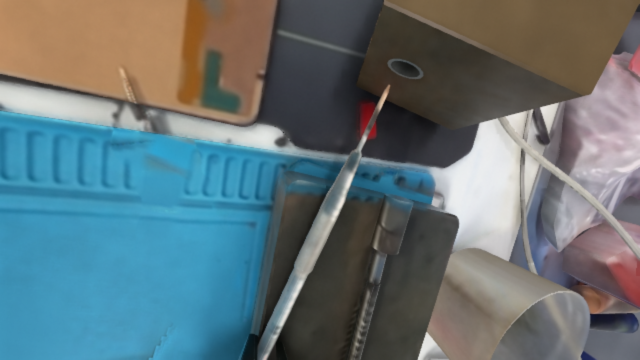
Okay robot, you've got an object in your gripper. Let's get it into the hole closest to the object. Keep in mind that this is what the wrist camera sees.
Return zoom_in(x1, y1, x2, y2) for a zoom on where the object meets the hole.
zoom_in(340, 30, 460, 150)
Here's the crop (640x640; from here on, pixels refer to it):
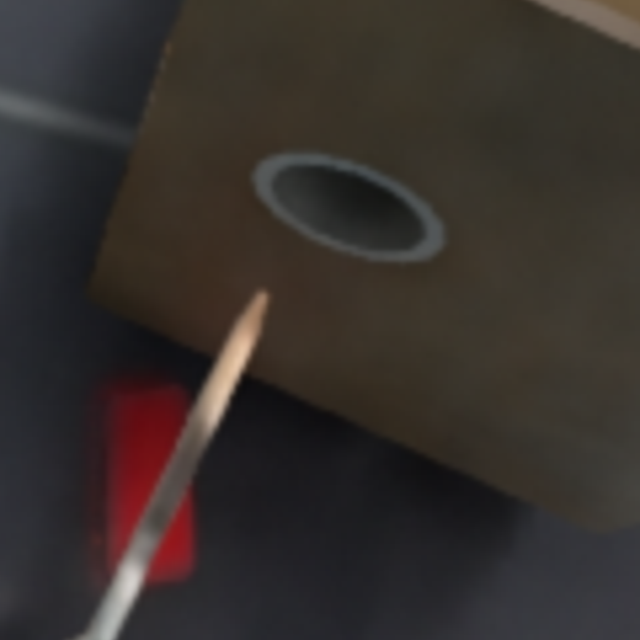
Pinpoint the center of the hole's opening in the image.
[347, 209]
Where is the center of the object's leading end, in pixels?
[264, 291]
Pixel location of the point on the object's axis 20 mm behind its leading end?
[123, 590]
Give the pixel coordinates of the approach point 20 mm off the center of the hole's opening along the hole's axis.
[198, 524]
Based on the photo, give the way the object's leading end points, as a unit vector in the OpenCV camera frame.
[0.41, -0.90, -0.15]
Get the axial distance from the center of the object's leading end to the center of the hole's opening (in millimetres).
4.8 mm
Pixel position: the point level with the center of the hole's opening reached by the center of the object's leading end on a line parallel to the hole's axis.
[298, 219]
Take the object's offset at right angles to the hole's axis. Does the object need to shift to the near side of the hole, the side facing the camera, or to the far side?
near
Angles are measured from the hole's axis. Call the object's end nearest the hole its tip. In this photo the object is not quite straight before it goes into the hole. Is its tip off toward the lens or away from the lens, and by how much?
Toward the lens, 4°
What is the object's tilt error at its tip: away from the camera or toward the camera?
The tip is off by 4° toward the camera.
